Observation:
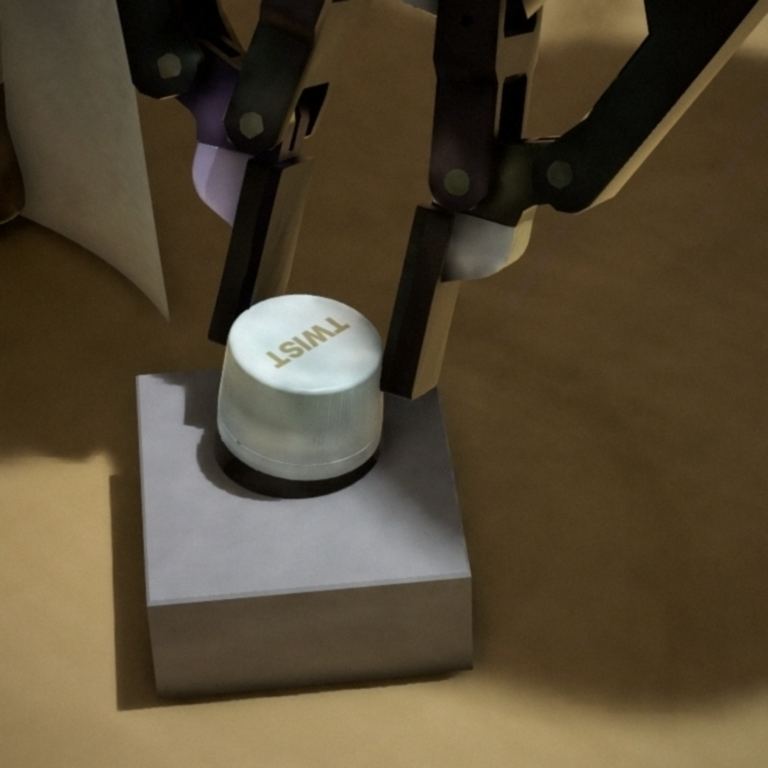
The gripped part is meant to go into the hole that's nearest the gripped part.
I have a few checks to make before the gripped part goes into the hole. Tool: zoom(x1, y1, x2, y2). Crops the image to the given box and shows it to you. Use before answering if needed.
zoom(120, 300, 420, 600)
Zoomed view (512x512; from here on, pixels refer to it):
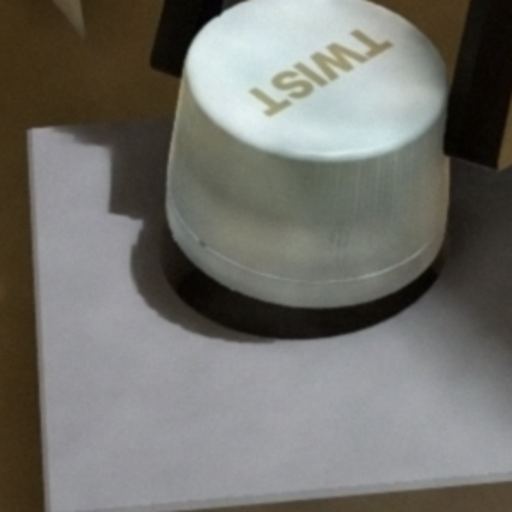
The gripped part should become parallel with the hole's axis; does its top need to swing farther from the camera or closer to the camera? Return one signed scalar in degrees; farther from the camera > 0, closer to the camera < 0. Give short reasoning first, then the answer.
Lower end at (306, 212)
20 mm back along its center line: (319, 81)
If it were straight, that would be at (297, 79)
The difference has a component of 2.9 px closer to the camera
At about 5.74 px/mm, that's 2.9 / 5.74 = 0.5 mm
Its top leans asin(0.5 / 20) = 1° that way, so its lower end points farther from the camera
Answer: +1
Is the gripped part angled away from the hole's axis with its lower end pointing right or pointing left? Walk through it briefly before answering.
Lower end at (306, 212)
20 mm back along its center line: (319, 81)
If it were straight, that would be at (297, 79)
The difference has a component of 21.8 px right
At about 8.93 px/mm, that's 21.8 / 8.93 = 2.4 mm
Its top leans asin(2.4 / 20) = 7° that way, so its lower end points left
Answer: Left
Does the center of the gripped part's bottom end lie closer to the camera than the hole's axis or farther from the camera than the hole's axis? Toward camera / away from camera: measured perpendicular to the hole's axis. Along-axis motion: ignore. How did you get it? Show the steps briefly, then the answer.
Lower end at (306, 212), hole at (304, 242)
Gap along the axis ≈ 4.0 mm
Pushed straight in, it lands at (307, 238)
Its miss has a component of 4.0 px farther from the camera
Scale that way ≈ 5.79 px/mm
Offset = 4.0 / 5.79 = 0.7 mm
Answer: Farther
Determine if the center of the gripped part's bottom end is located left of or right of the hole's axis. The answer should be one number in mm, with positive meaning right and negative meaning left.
+0.5
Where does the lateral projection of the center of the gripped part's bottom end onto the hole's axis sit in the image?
(302, 216)
